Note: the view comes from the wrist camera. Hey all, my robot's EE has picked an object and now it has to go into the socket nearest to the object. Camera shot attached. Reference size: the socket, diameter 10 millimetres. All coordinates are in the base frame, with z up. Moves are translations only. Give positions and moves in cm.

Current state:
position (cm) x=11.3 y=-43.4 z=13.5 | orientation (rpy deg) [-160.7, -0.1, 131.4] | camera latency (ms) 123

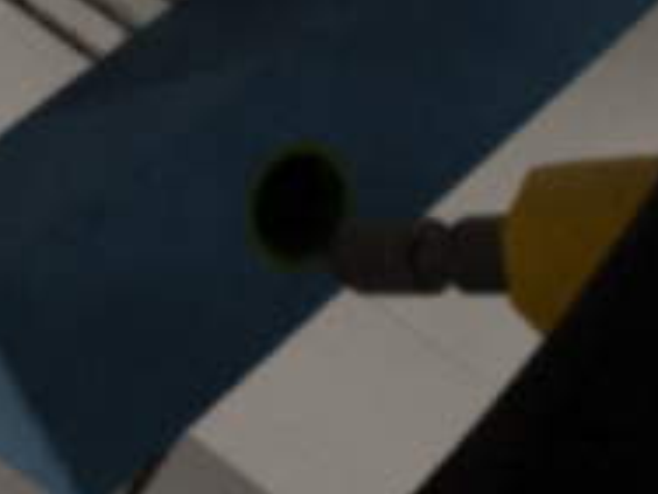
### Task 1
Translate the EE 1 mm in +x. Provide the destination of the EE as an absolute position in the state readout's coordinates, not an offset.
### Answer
x=11.4 y=-43.4 z=13.5
